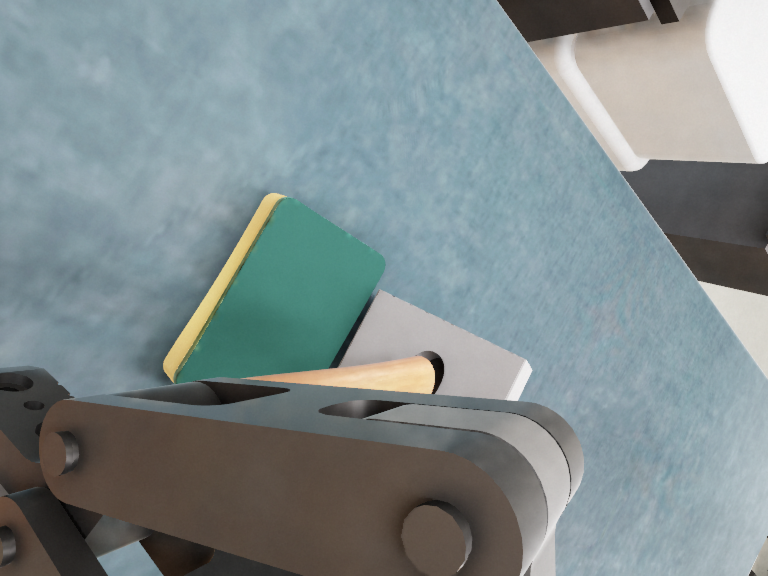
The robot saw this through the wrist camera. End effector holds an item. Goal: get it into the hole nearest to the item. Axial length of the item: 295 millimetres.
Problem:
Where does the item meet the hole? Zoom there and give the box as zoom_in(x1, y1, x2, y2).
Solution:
zoom_in(350, 320, 480, 450)
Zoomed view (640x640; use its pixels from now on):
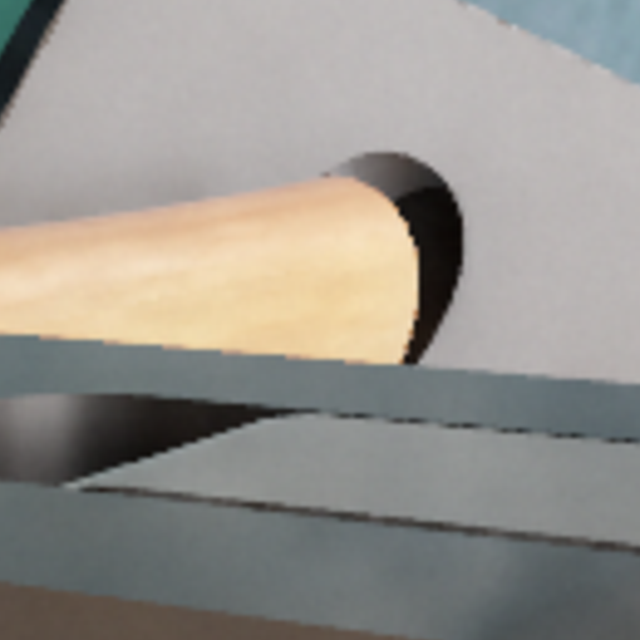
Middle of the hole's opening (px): (354, 281)
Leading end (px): (322, 314)
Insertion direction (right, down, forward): [0.32, 0.26, 0.91]
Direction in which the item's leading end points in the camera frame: [0.51, 0.04, 0.86]
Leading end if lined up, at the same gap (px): (289, 252)
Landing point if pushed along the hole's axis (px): (385, 338)
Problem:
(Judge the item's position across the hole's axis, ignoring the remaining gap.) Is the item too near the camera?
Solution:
Yes
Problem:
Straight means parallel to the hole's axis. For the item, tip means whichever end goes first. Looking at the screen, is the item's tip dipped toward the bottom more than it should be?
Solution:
No
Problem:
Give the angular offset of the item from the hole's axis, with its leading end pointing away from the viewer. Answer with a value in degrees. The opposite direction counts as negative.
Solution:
-7
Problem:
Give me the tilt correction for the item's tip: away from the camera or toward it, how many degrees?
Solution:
Away from the camera, 7°
